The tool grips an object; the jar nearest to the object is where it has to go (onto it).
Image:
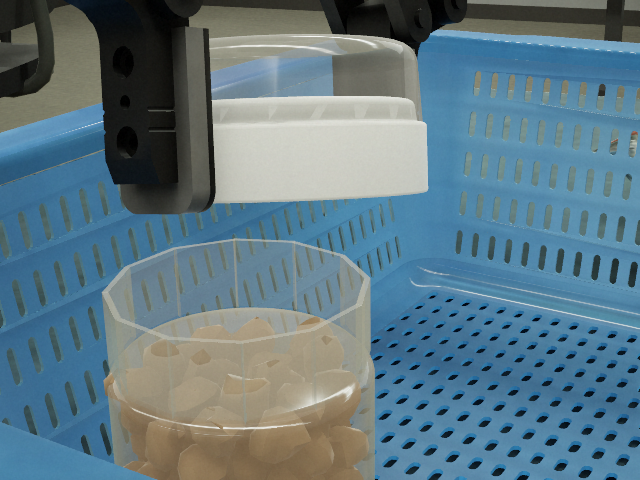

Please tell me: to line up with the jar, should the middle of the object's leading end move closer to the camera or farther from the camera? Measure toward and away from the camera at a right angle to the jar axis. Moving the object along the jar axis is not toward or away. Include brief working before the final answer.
Bottom at [283, 195], jar at [237, 284]
Gap along the axis ≈ 17.3 mm
Pushed straight on, it lands at [285, 263]
Its miss has a component of 19.7 px farther from the camera
Scale that way ≈ 1.59 px/mm
Offset = 19.7 / 1.59 = 12.4 mm
So: Closer
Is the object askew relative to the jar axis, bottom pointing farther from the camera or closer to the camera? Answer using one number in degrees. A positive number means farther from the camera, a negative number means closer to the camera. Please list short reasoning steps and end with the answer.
If it were straight, the object would be seen about 72° from end-on
It's seen about 88° from end-on
Its rear end leans 88 - 72 = 16° farther from the camera, so its bottom points closer to the camera
So: -16
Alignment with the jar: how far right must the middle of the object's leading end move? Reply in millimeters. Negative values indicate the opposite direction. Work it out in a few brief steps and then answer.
Bottom at [283, 195], jar at [237, 284]
Gap along the axis ≈ 17.3 mm
Pushed straight on, it lands at [285, 263]
Its miss has a component of 48.2 px right
Scale that way ≈ 4.22 px/mm
Offset = 48.2 / 4.22 = 11.4 mm
So: -11.4
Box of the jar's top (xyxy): [104, 239, 368, 342]
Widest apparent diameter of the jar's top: 264 px
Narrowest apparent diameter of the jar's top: 102 px
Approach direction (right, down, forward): [0.02, 0.94, 0.35]
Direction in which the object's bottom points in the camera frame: [0.03, 1.00, 0.08]
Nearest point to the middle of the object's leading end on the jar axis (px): [234, 214]
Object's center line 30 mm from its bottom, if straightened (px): [279, 70]
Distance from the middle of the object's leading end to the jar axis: 16.8 mm
